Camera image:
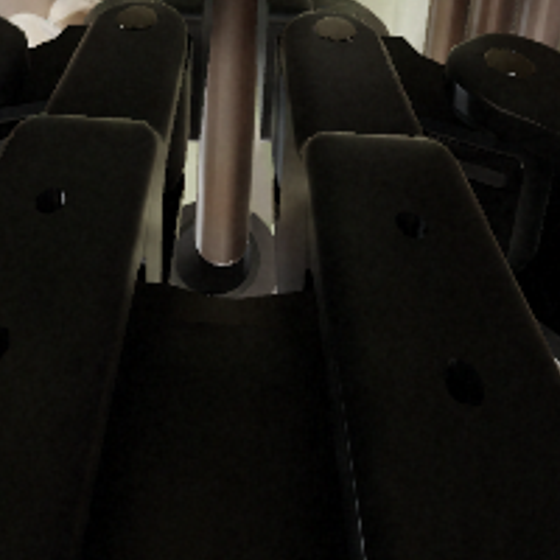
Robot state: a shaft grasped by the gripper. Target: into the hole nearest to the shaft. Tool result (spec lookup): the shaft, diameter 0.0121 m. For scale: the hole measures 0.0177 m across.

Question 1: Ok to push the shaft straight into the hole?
Yes. It's lined up and straight, so guide it straight in.
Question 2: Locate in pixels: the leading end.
(221, 241)
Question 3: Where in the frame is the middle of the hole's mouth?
(213, 255)
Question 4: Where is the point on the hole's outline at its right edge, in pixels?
(252, 256)
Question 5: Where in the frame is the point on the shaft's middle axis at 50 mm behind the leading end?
(230, 43)
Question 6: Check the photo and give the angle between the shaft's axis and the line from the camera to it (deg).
42°
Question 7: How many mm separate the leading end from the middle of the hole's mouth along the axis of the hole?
2.5 mm
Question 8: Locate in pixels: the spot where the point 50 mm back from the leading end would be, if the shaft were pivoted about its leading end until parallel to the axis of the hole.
(225, 45)
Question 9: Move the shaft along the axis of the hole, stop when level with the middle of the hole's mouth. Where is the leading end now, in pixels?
(221, 250)
